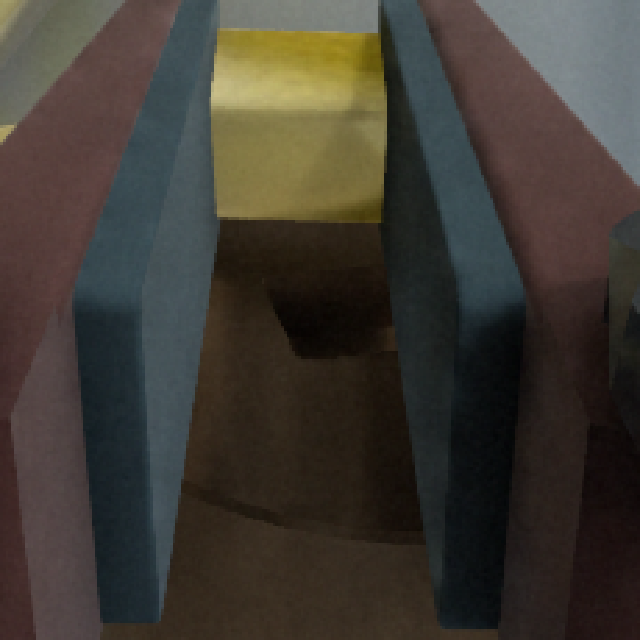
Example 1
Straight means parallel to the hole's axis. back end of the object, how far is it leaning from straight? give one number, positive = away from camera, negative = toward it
-12°
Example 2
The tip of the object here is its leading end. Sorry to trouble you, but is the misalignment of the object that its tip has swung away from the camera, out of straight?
Yes
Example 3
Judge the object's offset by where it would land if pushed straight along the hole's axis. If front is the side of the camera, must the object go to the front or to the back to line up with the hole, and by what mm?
To the front, 4.7 mm.
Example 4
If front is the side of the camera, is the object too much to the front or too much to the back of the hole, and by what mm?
Too much to the back, 4.7 mm.
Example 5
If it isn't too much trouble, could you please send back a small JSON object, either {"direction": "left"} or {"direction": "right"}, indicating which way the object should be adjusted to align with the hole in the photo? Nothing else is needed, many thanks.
{"direction": "right"}
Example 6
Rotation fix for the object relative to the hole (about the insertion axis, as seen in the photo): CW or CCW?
CCW
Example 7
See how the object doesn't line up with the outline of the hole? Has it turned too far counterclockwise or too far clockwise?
clockwise
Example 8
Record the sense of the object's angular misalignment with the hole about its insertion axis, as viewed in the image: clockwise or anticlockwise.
clockwise
